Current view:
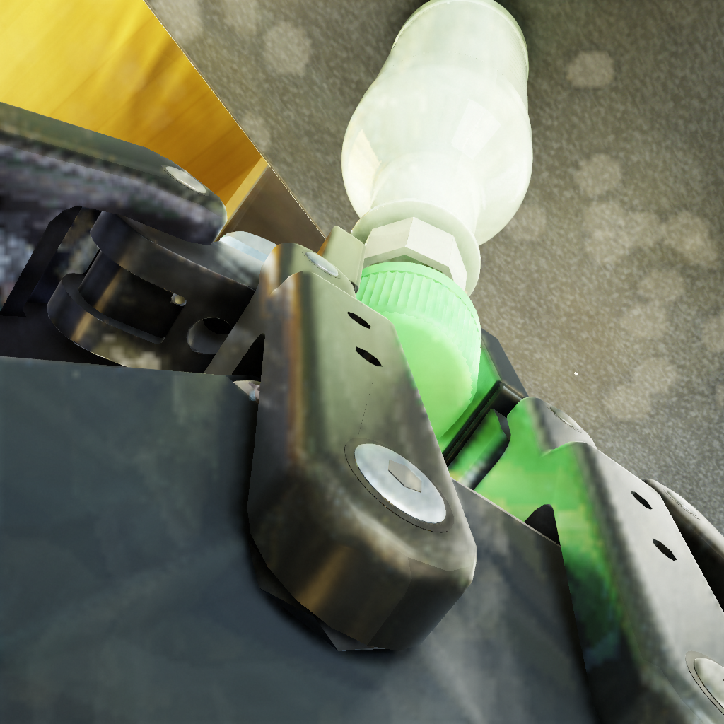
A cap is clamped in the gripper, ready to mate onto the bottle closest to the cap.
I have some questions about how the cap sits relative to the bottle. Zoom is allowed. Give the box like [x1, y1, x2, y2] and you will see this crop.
[320, 180, 560, 420]
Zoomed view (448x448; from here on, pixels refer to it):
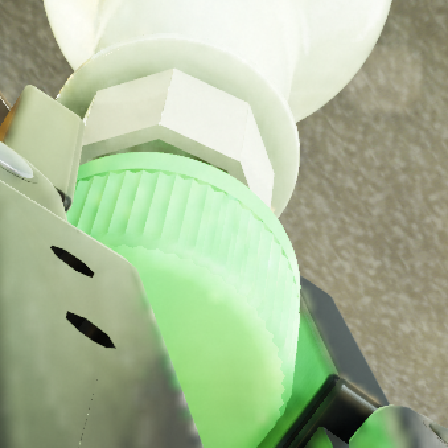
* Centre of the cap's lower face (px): [152, 284]
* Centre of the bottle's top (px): [154, 225]
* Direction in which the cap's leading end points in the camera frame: [0.17, -0.54, 0.83]
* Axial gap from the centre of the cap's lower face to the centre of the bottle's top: 9.9 mm
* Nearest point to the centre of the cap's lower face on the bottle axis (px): [141, 282]
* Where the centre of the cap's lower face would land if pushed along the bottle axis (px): [165, 227]
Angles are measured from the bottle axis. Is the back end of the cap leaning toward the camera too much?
Yes
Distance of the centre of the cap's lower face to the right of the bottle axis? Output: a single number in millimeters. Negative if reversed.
1.0
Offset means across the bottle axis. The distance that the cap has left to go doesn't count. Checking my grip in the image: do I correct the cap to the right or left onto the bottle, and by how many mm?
Left, 1.0 mm
